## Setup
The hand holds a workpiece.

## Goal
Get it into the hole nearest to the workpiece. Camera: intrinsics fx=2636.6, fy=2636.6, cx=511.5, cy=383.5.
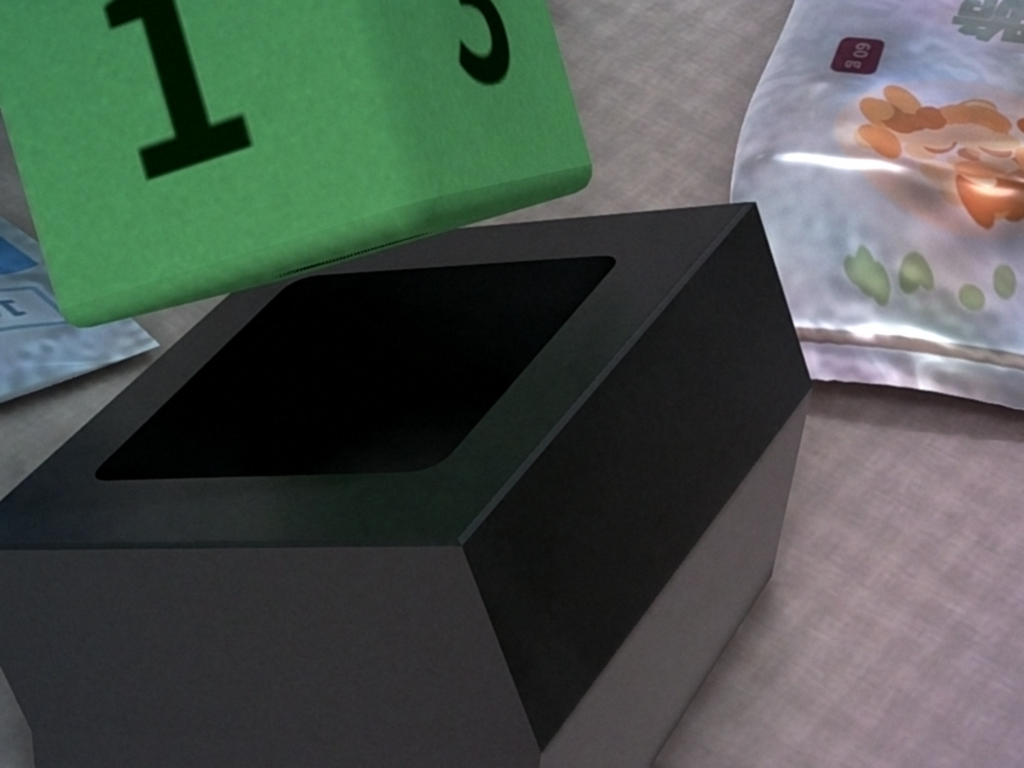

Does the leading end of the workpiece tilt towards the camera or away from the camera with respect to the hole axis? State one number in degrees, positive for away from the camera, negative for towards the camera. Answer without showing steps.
-21
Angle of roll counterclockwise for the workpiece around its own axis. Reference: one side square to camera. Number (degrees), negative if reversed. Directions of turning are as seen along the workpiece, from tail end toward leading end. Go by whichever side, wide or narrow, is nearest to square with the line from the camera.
-31
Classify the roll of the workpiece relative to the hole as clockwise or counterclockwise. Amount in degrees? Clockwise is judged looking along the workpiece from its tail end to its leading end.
counterclockwise, 9°
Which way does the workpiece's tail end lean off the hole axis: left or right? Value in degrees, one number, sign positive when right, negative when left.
5
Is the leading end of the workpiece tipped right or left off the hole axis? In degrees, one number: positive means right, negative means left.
-5
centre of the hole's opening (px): (358, 364)
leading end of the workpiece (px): (340, 258)
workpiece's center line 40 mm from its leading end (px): (275, 31)
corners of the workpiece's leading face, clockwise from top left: (53, 337), (422, 228), (608, 184), (273, 282)
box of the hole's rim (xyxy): [75, 249, 634, 481]
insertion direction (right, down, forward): [0.31, 0.86, 0.40]
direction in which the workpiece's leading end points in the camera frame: [0.27, 0.96, 0.04]
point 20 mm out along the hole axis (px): (319, 262)
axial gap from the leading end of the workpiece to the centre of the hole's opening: 20 mm
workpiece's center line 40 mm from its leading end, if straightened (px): (257, 44)
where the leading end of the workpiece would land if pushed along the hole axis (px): (378, 358)
